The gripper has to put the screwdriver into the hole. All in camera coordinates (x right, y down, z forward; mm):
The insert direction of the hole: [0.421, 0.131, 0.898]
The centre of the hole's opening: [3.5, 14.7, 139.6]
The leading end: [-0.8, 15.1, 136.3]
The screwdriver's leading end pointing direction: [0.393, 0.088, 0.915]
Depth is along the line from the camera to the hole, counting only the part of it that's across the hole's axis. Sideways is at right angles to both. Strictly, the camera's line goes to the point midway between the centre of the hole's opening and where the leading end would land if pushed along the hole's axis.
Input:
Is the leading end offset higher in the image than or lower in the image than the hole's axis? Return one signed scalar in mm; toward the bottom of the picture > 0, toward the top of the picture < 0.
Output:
1.1
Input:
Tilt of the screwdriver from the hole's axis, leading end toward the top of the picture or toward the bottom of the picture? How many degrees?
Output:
2° up
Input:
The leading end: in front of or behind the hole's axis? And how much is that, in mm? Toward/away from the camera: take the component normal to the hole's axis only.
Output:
2.5 mm behind
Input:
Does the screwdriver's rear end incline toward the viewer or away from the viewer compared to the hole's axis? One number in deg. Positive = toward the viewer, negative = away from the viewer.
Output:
2
